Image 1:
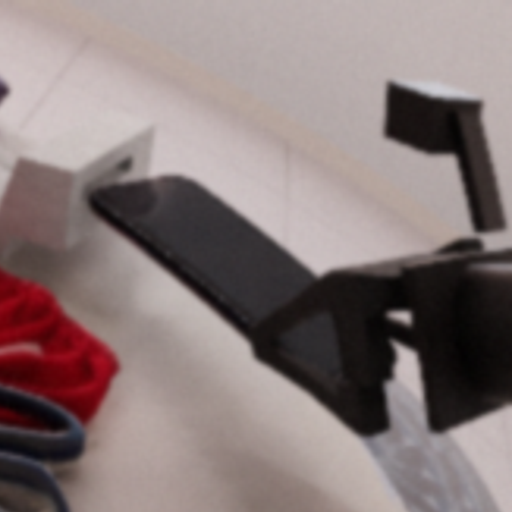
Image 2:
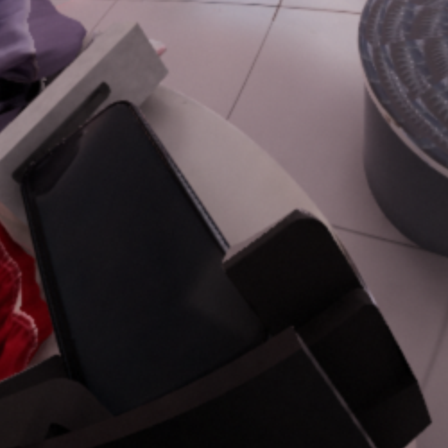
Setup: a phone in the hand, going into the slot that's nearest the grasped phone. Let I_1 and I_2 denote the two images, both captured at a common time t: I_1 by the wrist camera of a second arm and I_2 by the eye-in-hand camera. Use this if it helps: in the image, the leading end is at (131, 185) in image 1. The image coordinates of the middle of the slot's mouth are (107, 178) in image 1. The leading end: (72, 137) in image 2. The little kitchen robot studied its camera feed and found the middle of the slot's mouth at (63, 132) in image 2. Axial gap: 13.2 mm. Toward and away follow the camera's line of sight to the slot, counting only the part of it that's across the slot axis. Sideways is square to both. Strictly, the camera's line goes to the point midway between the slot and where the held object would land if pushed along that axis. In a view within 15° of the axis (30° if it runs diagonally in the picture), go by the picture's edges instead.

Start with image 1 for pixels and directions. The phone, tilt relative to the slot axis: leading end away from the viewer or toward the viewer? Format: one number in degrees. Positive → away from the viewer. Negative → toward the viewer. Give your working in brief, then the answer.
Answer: If it were straight, the phone would be seen about 76° from end-on
It's seen about 57° from end-on
Its rear end leans 76 - 57 = 19° toward the viewer, so its leading end points away from the viewer
So: 19
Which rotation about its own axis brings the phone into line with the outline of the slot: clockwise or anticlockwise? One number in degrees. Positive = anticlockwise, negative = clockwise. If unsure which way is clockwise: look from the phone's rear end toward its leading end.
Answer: -6
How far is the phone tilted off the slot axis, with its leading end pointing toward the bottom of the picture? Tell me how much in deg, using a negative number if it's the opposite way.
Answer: -17
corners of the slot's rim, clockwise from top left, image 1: (82, 186), (132, 154), (130, 171), (80, 205)
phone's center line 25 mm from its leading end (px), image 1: (165, 210)
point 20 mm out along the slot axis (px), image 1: (143, 189)
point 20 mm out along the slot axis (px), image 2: (79, 139)
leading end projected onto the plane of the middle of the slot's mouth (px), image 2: (62, 132)
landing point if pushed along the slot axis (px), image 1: (107, 177)
